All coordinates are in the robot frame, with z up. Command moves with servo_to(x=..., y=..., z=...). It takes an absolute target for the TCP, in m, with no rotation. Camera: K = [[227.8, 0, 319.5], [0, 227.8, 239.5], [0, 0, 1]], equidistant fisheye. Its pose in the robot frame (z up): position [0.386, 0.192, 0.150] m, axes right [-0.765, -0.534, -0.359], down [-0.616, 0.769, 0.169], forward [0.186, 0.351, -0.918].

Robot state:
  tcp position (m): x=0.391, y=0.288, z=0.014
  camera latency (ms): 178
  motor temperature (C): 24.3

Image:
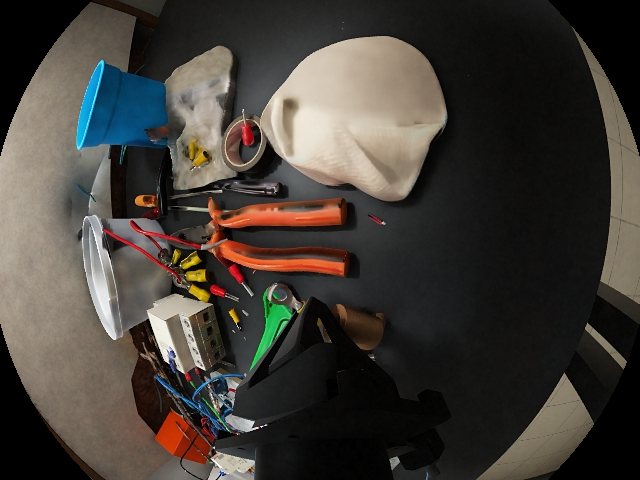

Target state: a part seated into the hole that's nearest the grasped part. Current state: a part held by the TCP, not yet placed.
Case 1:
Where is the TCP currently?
x=0.391, y=0.288, z=0.014

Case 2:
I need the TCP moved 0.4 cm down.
servo_to(x=0.391, y=0.288, z=0.010)

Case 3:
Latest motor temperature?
24.3 C
